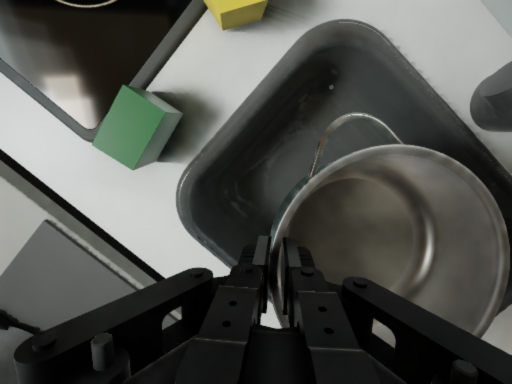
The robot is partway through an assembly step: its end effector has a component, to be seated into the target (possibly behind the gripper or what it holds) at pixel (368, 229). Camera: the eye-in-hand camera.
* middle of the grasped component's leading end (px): [350, 242]
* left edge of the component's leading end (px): [277, 243]
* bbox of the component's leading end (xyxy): [277, 167, 421, 313]
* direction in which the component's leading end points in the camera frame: [-0.07, -0.09, 0.99]
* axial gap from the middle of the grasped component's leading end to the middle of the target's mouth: 9.6 mm
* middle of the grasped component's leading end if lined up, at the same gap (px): [373, 234]
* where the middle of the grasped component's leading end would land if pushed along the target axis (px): [346, 236]
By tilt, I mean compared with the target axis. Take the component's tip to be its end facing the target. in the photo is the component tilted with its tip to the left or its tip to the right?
left
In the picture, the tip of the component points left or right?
left
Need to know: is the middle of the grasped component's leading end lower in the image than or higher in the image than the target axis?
lower
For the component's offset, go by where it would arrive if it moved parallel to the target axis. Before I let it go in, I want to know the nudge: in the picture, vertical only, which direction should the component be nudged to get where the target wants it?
Up
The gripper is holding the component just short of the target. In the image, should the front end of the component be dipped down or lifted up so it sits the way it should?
up
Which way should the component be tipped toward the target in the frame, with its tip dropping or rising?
rising
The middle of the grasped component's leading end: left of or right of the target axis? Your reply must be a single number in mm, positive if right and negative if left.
-14.4
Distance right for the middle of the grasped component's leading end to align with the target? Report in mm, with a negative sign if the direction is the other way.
14.4
